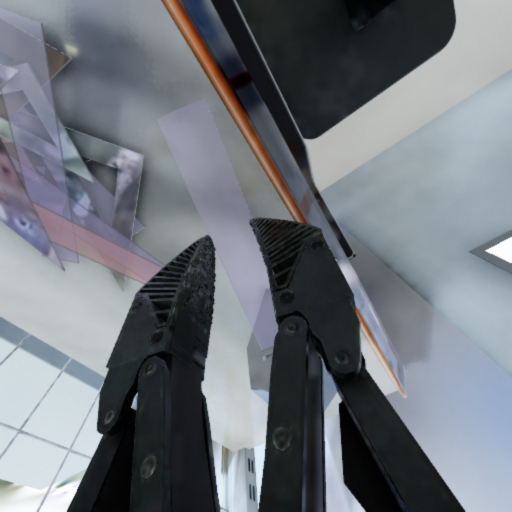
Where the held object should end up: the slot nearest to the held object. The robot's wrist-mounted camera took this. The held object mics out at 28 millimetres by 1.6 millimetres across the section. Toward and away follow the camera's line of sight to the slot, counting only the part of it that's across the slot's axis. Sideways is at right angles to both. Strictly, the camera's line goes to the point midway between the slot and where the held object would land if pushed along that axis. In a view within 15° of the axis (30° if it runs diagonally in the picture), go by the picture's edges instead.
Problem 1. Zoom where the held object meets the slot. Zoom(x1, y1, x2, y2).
zoom(160, 180, 360, 380)
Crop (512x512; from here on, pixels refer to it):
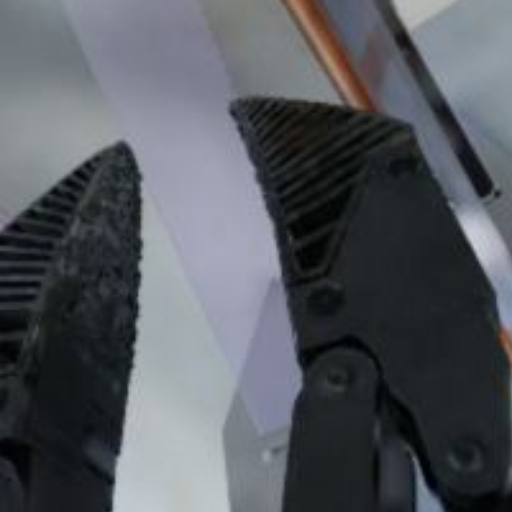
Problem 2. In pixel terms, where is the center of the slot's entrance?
(312, 431)
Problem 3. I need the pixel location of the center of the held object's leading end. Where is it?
(307, 420)
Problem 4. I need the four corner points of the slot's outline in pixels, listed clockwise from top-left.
(269, 449), (354, 404), (357, 412), (271, 458)
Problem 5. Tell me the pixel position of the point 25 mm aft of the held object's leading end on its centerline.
(278, 350)
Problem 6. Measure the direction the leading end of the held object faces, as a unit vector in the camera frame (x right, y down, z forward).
[0.36, 0.88, 0.31]
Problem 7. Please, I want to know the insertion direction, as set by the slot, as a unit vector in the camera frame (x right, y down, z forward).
[0.53, 0.72, 0.44]
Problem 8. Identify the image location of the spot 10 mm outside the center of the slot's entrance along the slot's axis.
(296, 412)
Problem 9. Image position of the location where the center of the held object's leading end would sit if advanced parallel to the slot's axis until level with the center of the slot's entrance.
(320, 434)
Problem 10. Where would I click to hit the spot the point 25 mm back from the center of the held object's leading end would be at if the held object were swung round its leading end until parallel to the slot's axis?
(262, 368)
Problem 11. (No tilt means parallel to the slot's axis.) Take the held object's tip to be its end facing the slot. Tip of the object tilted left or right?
Left
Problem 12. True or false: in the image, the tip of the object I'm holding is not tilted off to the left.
False
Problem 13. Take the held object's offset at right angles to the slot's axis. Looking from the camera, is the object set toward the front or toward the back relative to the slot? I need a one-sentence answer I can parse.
It is set toward the front.
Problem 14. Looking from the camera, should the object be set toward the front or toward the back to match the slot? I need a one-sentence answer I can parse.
It should be set toward the back.
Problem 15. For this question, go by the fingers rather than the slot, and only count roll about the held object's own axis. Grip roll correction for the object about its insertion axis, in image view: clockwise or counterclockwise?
clockwise
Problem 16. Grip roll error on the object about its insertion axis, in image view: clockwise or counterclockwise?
counterclockwise
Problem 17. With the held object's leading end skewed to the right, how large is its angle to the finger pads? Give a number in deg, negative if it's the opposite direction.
+0.1
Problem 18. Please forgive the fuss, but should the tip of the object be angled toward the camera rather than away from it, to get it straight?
No
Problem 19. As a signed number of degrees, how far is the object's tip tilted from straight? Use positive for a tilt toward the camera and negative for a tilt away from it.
+5.1°
